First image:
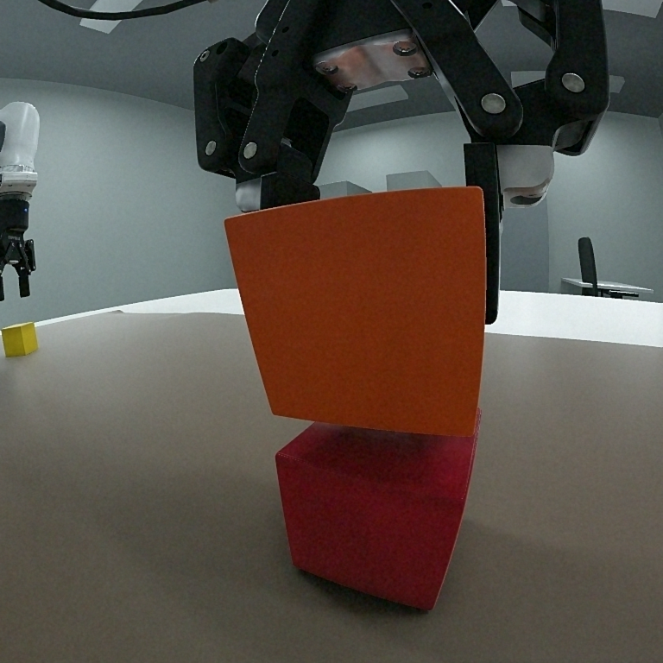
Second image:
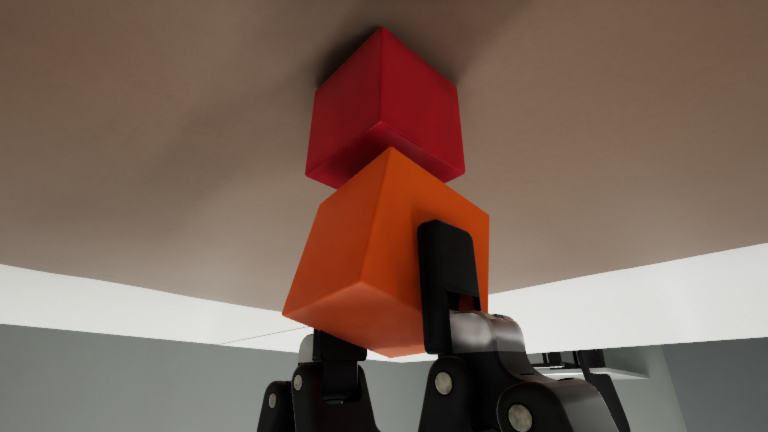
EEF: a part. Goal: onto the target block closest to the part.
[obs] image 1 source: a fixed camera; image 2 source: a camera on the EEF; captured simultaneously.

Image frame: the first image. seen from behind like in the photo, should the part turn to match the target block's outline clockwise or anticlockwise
clockwise

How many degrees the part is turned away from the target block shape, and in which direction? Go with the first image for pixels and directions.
6° counterclockwise

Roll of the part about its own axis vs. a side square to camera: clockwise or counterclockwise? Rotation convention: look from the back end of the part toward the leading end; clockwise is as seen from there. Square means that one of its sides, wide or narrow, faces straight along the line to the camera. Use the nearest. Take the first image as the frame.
clockwise

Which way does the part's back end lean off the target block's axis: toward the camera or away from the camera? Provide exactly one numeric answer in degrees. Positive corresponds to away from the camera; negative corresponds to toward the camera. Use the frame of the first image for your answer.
-13

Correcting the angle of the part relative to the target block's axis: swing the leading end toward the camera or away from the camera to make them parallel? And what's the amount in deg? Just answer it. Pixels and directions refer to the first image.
toward, 13 degrees

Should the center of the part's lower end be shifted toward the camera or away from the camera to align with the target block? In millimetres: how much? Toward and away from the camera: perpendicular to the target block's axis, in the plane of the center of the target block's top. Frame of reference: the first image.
toward, 6.5 mm

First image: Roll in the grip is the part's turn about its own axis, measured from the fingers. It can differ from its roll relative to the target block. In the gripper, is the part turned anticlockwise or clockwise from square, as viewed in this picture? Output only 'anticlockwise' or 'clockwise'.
anticlockwise

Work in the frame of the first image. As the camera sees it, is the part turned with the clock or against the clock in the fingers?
against
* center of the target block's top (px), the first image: (392, 430)
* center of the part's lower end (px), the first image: (387, 373)
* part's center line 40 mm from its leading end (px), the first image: (373, 230)
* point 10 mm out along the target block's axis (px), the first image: (393, 398)
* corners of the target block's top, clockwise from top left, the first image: (271, 453), (350, 389), (482, 405), (467, 500)
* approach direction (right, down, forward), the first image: [0.04, 0.98, 0.20]
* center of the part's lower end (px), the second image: (400, 208)
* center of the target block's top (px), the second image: (384, 175)
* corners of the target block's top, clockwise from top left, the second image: (302, 177), (379, 120), (467, 174), (387, 212)
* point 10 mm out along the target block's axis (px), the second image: (384, 196)
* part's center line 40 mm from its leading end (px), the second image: (383, 302)
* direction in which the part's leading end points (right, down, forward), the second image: [0.18, -0.80, 0.57]
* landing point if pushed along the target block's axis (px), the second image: (400, 177)
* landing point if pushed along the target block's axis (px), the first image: (386, 419)

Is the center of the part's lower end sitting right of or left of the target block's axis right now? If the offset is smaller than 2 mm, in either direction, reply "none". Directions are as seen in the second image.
right

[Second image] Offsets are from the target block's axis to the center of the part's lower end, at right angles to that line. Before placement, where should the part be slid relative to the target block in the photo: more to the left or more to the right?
It should be slid more to the left.
